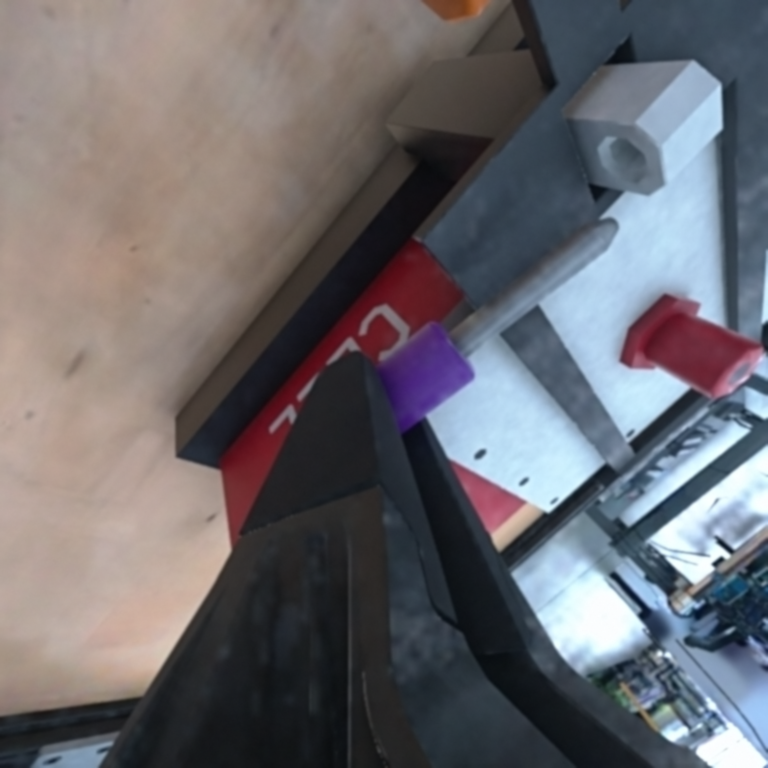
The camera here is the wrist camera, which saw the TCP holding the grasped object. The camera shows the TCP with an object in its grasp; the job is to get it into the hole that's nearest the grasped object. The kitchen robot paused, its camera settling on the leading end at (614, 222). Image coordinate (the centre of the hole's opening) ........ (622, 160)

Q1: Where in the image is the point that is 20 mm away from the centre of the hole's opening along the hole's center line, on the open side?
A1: (540, 246)

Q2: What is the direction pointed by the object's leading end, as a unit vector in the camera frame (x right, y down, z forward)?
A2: [0.75, -0.60, -0.29]

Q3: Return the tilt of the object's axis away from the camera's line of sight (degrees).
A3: 70°

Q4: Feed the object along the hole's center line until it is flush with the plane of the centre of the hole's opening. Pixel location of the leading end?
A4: (666, 169)

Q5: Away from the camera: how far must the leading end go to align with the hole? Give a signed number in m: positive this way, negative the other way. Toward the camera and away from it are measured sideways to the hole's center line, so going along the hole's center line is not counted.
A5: 0.0053

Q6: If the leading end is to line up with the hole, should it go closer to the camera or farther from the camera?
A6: Farther

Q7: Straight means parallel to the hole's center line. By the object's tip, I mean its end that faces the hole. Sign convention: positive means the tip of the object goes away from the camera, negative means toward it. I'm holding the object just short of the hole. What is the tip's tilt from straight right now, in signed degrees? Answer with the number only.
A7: -5

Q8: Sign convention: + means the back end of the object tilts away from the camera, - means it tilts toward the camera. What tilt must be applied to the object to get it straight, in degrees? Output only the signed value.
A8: -5
